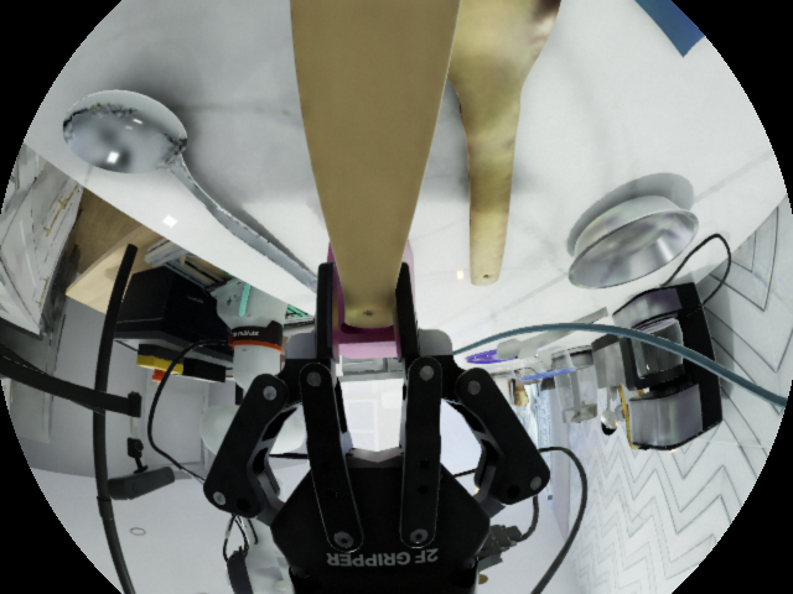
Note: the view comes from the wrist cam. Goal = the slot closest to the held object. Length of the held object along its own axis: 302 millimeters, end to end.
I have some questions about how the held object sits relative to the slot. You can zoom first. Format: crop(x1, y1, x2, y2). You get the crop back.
crop(220, 140, 500, 420)
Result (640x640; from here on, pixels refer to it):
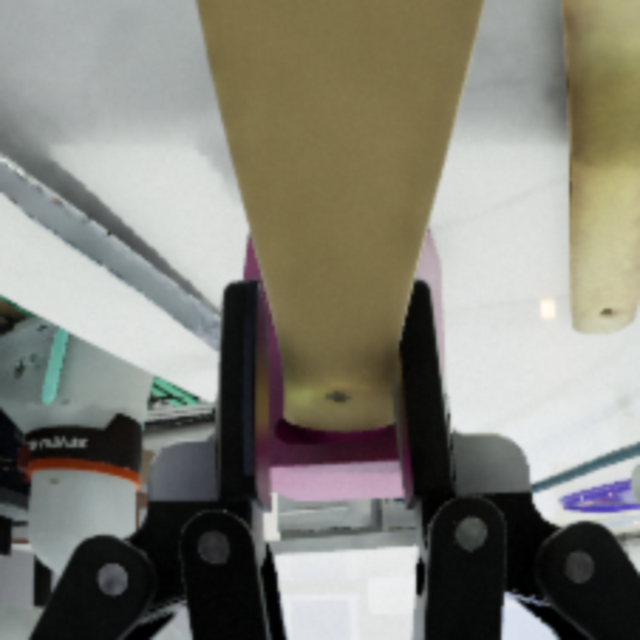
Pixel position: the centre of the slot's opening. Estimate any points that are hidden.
(328, 424)
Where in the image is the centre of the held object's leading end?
(340, 419)
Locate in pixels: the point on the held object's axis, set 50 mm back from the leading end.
(338, 328)
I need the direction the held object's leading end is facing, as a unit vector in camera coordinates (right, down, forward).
[-0.08, 0.37, 0.92]
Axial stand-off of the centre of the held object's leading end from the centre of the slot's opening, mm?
3.1 mm
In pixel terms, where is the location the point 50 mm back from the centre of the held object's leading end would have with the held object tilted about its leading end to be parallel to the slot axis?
(245, 332)
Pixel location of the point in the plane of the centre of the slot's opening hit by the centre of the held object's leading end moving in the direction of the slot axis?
(344, 422)
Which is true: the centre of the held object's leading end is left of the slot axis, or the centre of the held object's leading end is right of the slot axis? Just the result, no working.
right
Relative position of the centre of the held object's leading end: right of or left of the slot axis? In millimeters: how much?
right, 3.9 mm
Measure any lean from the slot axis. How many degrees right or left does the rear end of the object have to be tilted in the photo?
18° left.
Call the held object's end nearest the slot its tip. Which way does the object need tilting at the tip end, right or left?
Right
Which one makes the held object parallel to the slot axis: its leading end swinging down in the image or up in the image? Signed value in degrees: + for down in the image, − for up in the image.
0
